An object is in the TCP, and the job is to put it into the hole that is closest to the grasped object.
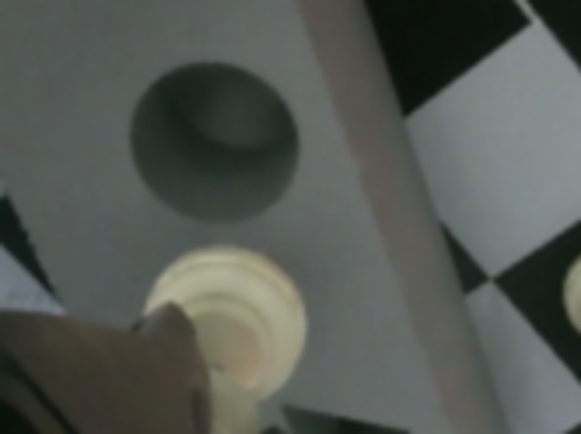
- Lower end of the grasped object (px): [227, 319]
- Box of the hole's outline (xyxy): [129, 62, 299, 222]
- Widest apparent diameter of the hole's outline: 173 px
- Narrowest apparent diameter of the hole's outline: 157 px
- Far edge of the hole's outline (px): [190, 218]
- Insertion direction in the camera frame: [0.13, -0.56, 0.82]
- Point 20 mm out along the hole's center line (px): [189, 208]
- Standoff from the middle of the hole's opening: 30.4 mm
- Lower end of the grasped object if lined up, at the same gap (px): [174, 245]
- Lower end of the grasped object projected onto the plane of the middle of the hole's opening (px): [259, 212]
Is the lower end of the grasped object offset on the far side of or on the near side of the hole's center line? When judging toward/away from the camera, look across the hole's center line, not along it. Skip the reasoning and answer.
Far side
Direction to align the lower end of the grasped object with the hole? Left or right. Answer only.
Left
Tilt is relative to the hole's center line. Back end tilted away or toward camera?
toward
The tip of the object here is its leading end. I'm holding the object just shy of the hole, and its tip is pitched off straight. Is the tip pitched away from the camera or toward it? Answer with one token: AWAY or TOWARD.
AWAY
